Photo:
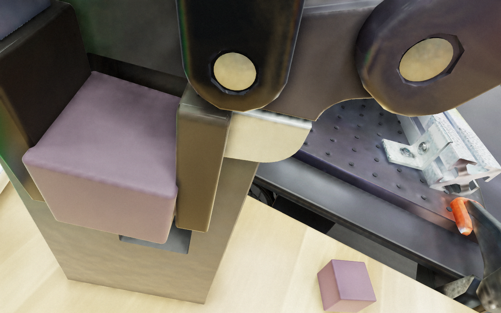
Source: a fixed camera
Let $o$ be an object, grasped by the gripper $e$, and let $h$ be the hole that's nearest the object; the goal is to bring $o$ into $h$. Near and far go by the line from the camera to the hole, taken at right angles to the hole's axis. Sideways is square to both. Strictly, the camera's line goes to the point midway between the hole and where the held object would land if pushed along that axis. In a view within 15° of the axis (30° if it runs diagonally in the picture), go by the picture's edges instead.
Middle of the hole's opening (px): (153, 120)
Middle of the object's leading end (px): (149, 123)
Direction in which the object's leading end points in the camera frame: [0.11, -0.77, 0.63]
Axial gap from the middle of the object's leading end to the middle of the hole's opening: 1.8 mm
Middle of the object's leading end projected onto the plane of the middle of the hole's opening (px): (151, 119)

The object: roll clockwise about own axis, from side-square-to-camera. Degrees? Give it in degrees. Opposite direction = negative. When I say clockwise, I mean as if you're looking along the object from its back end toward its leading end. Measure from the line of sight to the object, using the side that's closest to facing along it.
-14

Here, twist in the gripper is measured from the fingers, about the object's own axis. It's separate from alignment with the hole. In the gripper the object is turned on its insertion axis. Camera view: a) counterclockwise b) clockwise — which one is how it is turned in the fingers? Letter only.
b

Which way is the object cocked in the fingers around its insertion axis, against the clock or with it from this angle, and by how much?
With the clock, 6°

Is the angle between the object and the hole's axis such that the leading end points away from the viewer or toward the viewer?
Toward

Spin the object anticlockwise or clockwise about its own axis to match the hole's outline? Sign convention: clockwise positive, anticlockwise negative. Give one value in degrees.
-5

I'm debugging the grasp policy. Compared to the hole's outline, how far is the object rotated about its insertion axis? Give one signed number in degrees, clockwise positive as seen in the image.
5°

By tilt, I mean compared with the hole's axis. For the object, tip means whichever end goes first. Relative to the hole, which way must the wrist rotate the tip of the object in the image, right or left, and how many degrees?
Right, 3 degrees

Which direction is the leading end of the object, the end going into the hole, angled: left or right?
left
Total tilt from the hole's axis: 7 deg
